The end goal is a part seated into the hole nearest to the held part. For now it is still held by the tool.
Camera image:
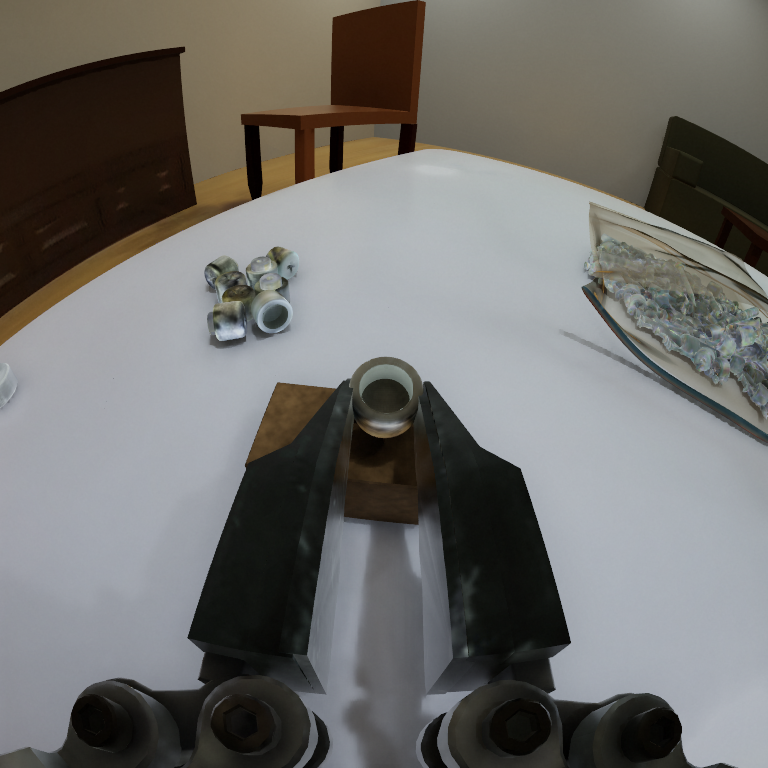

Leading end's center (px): (384, 409)
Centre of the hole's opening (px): (352, 431)
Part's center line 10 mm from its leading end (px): (386, 391)
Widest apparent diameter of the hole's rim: 67 px
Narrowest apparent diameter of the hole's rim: 53 px
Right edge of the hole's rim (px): (386, 431)
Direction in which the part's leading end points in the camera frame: [-0.03, 0.44, 0.90]
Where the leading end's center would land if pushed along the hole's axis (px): (383, 426)
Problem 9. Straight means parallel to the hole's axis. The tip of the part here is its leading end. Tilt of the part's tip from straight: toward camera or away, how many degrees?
Away, 19°
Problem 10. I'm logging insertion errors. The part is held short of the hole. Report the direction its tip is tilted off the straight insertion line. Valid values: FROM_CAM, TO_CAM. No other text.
FROM_CAM
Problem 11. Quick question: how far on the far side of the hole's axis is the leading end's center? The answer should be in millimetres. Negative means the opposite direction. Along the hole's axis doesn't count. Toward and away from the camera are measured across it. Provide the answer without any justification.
1.5
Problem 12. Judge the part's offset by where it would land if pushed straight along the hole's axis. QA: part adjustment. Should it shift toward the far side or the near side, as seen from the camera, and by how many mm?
Near side, 1.5 mm
